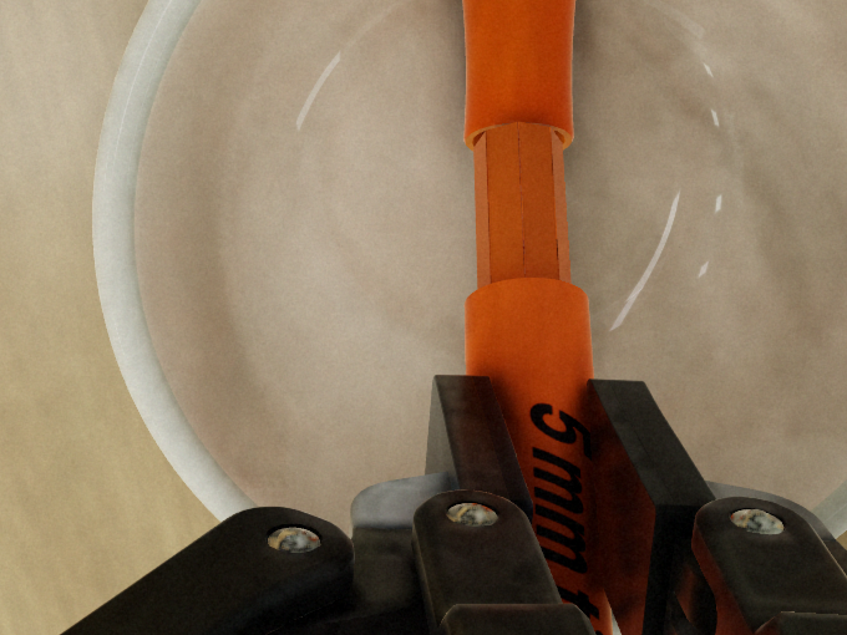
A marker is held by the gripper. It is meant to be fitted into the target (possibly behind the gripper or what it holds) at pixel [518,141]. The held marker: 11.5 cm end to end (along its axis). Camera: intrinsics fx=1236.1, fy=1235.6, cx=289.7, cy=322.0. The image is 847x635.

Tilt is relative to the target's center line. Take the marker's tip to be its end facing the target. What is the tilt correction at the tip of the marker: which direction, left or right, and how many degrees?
Right, 2.5°
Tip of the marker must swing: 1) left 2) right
2
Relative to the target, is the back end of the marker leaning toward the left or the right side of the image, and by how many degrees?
Toward the right side, 2.5 degrees
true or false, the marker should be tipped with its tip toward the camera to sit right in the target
true
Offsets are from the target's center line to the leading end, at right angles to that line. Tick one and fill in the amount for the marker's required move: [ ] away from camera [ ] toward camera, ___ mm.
Away from camera, 10.0 mm
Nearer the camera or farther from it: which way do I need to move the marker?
Farther from it.
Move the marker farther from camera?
Yes
